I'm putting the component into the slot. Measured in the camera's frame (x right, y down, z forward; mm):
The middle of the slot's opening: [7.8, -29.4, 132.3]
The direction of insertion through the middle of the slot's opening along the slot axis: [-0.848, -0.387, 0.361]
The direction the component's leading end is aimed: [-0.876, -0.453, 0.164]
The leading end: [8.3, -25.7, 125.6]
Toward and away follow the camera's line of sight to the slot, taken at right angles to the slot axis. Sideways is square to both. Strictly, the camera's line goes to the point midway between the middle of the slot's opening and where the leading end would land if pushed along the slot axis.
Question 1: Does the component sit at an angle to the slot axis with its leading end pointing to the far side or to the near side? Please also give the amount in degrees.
11° to the near side

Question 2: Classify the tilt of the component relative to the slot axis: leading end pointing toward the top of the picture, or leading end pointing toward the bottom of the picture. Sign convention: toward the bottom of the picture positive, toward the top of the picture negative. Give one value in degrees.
-5

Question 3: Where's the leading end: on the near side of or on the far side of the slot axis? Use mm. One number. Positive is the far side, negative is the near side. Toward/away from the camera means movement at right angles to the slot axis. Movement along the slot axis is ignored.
-6

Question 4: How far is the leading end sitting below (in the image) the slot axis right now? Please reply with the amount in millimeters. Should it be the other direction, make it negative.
2
